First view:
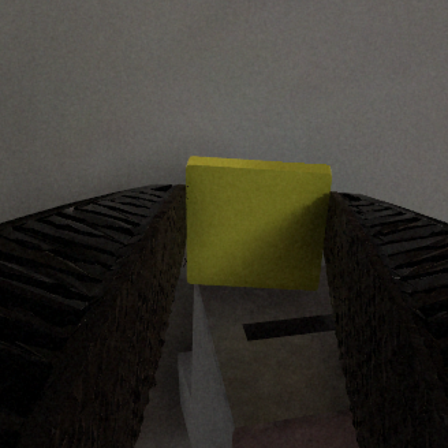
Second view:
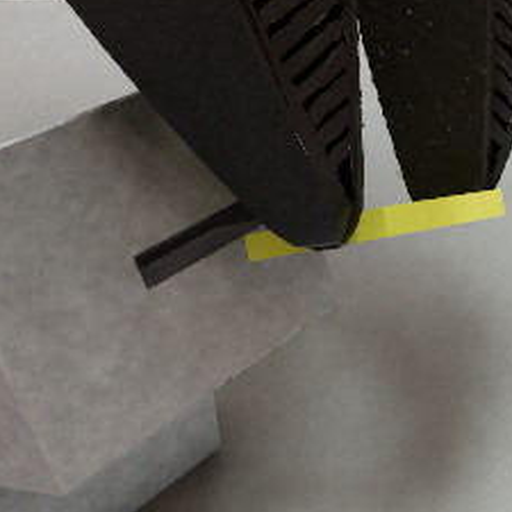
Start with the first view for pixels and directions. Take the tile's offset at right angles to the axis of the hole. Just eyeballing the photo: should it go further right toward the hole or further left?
It should go further right.
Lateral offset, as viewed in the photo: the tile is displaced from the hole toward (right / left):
Left
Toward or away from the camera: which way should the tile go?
Toward the camera
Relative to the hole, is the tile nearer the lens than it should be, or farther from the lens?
Farther
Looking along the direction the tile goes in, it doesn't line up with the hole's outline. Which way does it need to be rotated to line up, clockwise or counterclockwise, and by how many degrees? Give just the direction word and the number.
counterclockwise 16
